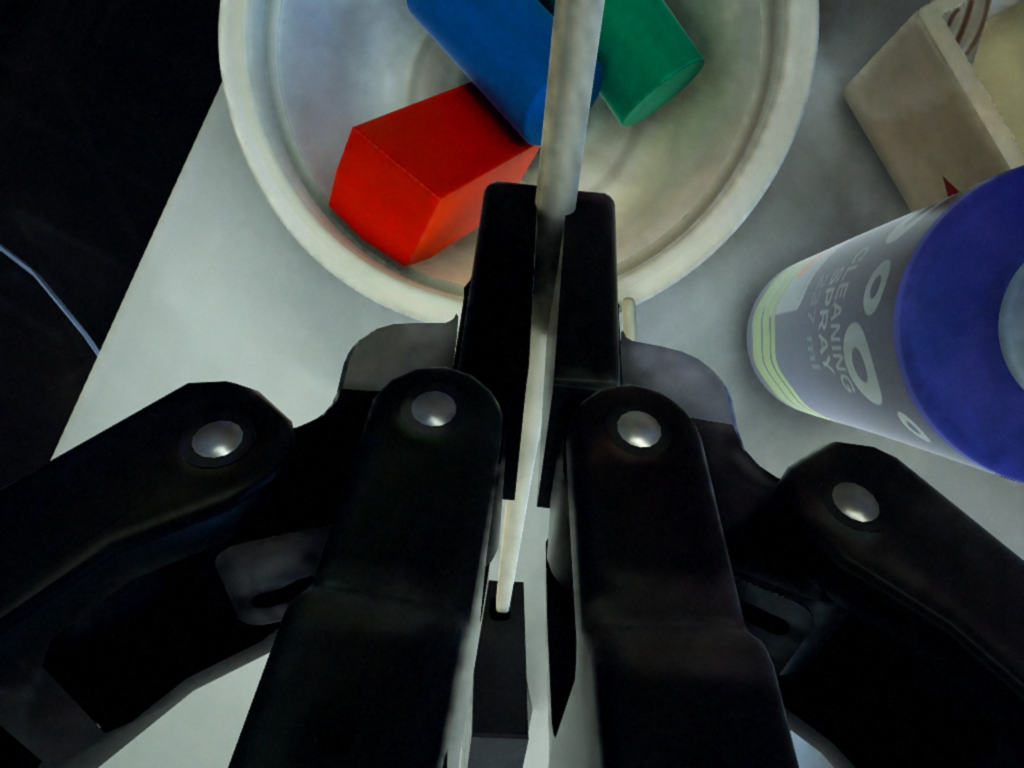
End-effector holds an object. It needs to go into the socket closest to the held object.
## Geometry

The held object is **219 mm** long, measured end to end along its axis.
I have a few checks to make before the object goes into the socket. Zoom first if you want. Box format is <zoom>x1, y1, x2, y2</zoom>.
<zoom>440, 500, 560, 620</zoom>
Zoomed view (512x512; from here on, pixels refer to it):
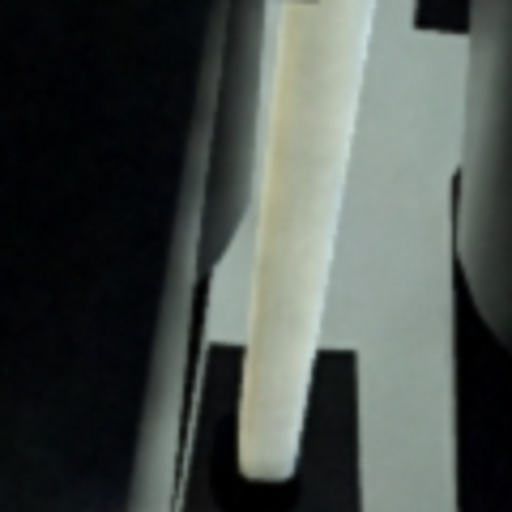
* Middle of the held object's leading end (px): (267, 436)
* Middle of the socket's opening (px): (256, 465)
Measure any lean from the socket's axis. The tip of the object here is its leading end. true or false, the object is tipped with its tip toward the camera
false
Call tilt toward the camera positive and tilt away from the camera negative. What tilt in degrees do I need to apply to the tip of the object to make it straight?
+14°
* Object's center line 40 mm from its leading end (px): (310, 94)
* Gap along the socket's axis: 3 mm
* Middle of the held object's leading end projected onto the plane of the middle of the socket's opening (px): (262, 471)
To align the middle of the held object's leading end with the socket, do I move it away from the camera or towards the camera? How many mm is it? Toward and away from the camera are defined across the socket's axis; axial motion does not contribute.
0 mm
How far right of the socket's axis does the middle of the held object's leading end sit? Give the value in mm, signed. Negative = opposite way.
0
